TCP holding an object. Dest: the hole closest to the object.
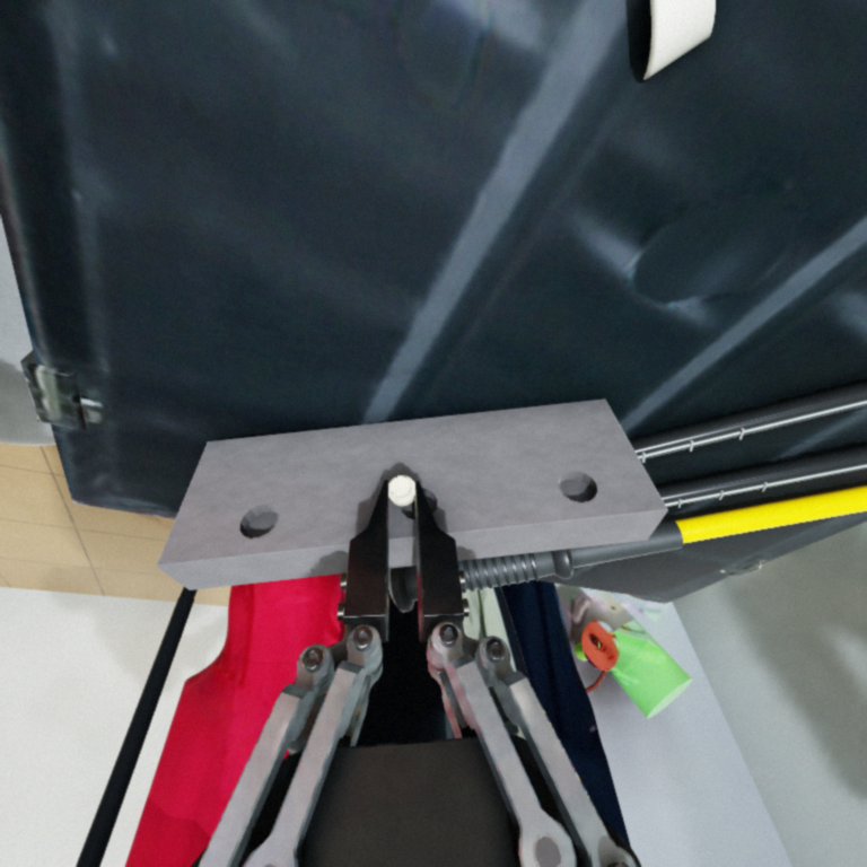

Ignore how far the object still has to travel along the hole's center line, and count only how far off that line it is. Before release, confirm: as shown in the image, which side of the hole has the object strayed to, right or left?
Left
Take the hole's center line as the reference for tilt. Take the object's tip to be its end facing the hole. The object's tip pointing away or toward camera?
away
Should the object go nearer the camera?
Yes
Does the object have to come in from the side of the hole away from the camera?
Yes
